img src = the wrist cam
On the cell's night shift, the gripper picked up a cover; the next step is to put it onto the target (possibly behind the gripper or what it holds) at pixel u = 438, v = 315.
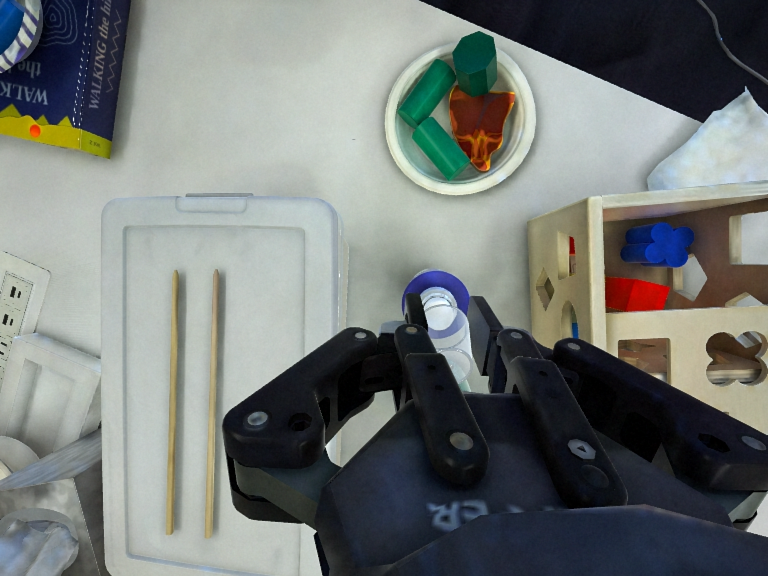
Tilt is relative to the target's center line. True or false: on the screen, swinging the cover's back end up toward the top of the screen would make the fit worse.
False
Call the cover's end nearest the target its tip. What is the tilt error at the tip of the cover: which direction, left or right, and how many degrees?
Left, 3.6°
